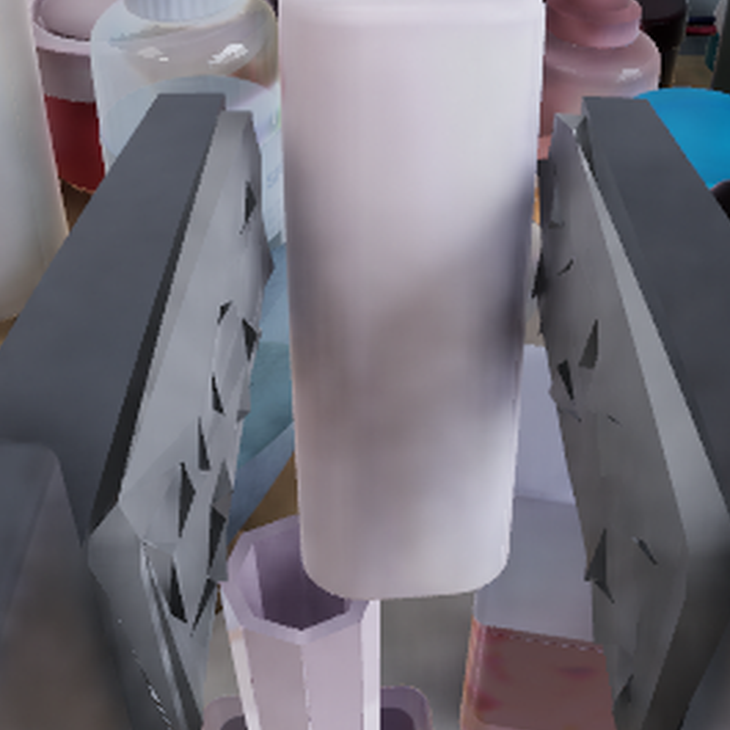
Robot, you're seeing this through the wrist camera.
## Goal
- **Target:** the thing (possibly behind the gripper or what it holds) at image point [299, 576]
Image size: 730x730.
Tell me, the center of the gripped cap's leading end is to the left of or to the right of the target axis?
Right
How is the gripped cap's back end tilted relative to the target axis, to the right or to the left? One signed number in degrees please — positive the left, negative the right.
0
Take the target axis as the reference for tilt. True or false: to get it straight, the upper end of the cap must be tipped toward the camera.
True
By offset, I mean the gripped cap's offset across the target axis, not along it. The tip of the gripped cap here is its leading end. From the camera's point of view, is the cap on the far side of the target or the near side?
The near side
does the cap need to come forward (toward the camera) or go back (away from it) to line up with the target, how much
back, 2 mm
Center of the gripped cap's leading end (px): x=401, y=532
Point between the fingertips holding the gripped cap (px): x=401, y=206
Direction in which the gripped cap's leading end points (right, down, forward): [-0.02, 0.89, 0.45]
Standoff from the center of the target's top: 9 mm
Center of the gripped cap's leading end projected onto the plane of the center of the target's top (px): x=399, y=595
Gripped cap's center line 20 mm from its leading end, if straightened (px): x=406, y=349
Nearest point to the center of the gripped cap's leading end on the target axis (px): x=293, y=512
